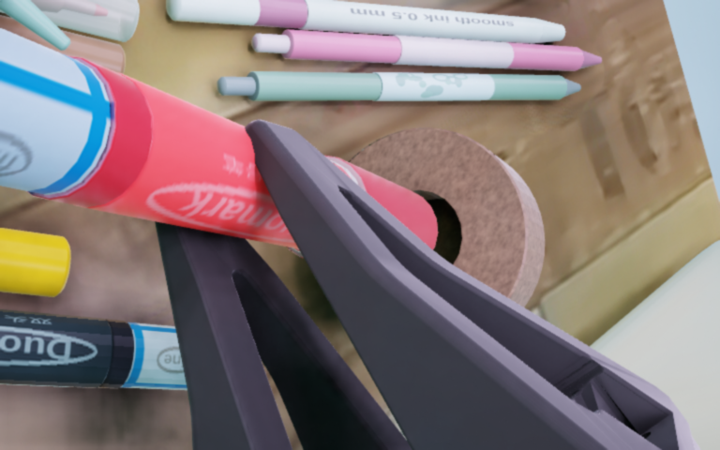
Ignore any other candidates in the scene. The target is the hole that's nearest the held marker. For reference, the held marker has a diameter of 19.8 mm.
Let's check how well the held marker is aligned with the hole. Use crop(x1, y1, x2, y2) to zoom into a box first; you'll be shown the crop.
crop(320, 140, 510, 330)
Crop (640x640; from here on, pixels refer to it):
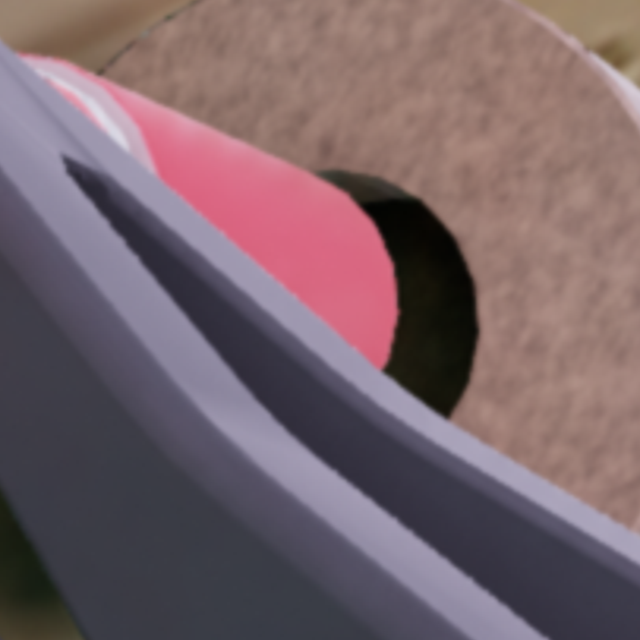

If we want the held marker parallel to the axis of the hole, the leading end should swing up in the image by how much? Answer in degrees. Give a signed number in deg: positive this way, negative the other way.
0

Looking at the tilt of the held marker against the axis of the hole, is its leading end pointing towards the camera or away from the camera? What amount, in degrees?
Away, 1°

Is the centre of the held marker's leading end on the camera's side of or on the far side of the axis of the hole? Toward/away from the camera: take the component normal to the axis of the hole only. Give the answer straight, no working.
Camera's side

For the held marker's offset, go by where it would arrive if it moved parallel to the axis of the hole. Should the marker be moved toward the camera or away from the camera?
away from the camera

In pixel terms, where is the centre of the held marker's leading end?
(264, 310)

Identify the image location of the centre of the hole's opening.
(323, 328)

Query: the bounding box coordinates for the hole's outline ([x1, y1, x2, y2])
[175, 171, 477, 488]

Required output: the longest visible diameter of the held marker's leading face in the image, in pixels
284 px

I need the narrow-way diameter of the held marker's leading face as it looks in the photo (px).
264 px

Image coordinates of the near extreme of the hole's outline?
(472, 374)

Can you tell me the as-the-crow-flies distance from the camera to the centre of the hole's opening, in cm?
22.2 cm

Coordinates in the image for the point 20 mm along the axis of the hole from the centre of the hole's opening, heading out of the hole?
(228, 299)

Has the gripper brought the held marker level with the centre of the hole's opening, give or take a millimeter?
No

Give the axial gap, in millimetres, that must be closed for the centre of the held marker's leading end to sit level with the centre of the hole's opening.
22 mm

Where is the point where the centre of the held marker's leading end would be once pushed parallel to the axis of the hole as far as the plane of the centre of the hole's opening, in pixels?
(367, 341)
